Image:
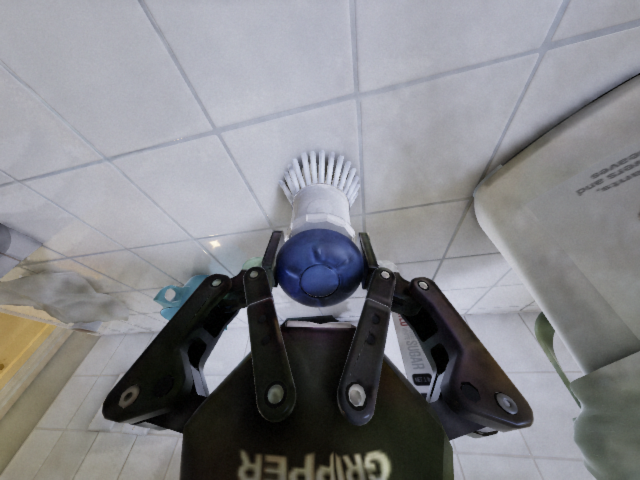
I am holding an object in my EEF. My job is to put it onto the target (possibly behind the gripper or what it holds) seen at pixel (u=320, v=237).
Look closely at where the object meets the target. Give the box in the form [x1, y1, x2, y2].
[250, 180, 390, 320]
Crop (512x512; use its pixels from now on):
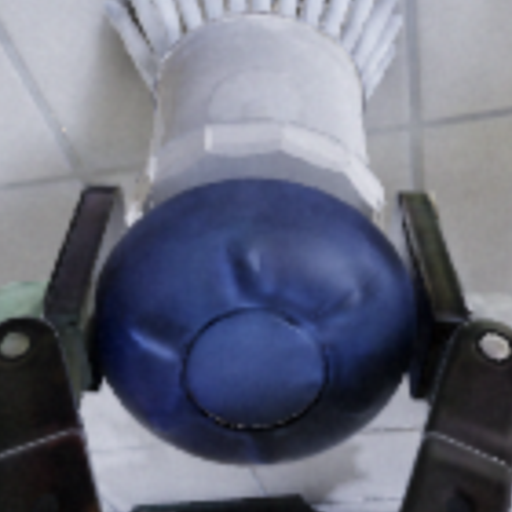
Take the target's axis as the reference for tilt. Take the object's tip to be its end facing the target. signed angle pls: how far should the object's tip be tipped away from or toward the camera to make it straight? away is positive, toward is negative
-25°
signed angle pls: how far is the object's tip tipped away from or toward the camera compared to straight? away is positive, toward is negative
+25°
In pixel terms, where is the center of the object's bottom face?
(253, 326)
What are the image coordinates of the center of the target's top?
(256, 212)
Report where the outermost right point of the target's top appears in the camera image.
(380, 214)
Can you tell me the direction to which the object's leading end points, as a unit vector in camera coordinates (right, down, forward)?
[0.00, -0.41, 0.91]
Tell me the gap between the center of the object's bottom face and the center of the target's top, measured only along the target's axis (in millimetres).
28
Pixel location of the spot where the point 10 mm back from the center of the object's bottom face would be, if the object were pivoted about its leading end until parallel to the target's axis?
(253, 376)
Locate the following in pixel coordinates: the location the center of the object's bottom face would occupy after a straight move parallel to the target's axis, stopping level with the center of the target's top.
(256, 212)
